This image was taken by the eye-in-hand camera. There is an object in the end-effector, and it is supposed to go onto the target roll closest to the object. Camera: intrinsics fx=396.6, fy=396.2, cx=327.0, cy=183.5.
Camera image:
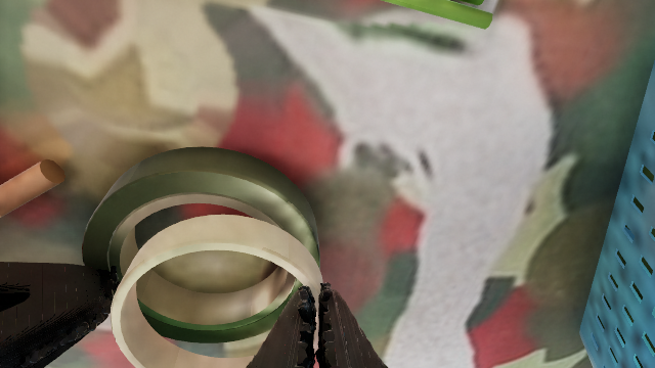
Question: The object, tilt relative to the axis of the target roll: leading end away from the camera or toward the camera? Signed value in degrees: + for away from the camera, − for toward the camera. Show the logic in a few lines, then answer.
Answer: If it were straight, the object would be seen about 47° from end-on
It's seen about 43° from end-on
Its tail end leans 47 - 43 = 4° toward the camera, so its leading end points away from the camera
Final answer: 4

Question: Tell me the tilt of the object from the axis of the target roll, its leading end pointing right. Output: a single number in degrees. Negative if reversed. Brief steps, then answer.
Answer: Leading end at (228, 297)
10 mm back along its center line: (222, 326)
If it were straight, that would be at (223, 329)
The difference has a component of 1.2 px left
At about 4.33 px/mm, that's 1.2 / 4.33 = 0.3 mm
Its tail end leans asin(0.3 / 10) = 2° that way, so its leading end points right
Final answer: 2
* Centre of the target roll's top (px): (206, 270)
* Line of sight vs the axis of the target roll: 44°
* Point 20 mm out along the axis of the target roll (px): (192, 331)
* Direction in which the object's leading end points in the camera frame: [-0.09, -0.45, 0.89]
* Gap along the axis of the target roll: 9.0 mm
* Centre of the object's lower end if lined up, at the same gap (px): (201, 295)
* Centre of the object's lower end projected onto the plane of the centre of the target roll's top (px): (231, 272)
